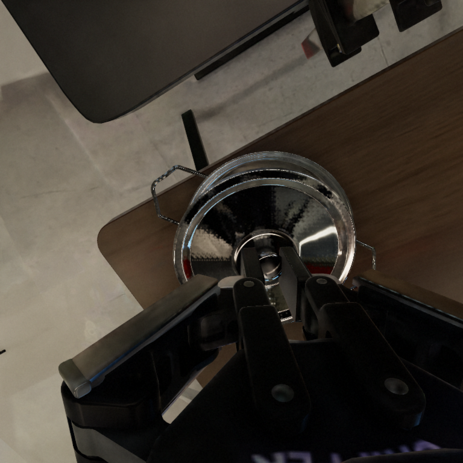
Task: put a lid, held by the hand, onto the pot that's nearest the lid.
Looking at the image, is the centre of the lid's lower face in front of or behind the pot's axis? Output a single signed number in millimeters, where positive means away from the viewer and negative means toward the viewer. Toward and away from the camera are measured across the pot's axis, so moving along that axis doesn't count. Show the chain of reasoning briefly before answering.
Leading end at (264, 255), pot at (267, 237)
Gap along the axis ≈ 17.2 mm
Pushed straight on, it lands at (263, 242)
Its miss has a component of 4.9 px away from the viewer
Scale that way ≈ 1.56 px/mm
Offset = 4.9 / 1.56 = 3.1 mm
So: 3.1
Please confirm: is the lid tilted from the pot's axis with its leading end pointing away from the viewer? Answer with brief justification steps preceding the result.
If it were straight, the lid would be seen about 27° from end-on
It's seen about 32° from end-on
Its back end leans 32 - 27 = 5° away from the viewer, so its leading end points toward the viewer
So: no
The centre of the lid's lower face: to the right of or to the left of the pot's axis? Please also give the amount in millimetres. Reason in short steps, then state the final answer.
Leading end at (264, 255), pot at (267, 237)
Gap along the axis ≈ 17.2 mm
Pushed straight on, it lands at (263, 242)
Its miss has a component of 5.1 px to the left
Scale that way ≈ 1.71 px/mm
Offset = 5.1 / 1.71 = 3.0 mm
So: 3.0 mm left
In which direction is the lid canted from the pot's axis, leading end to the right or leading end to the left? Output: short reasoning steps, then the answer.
Leading end at (264, 255)
10 mm back along its center line: (267, 265)
If it were straight, that would be at (265, 264)
The difference has a component of 1.6 px to the right
At about 1.96 px/mm, that's 1.6 / 1.96 = 0.8 mm
Its back end leans asin(0.8 / 10) = 5° that way, so its leading end points to the left
So: left
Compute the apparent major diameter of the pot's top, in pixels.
172
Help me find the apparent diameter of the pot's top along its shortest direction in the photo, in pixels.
156
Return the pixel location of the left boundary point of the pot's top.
(184, 248)
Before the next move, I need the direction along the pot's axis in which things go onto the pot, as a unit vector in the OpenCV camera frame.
[0.04, -0.38, 0.93]
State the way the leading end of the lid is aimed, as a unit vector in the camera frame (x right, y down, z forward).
[-0.05, -0.45, 0.89]
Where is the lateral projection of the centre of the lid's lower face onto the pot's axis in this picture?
(269, 249)
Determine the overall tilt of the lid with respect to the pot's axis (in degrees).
7
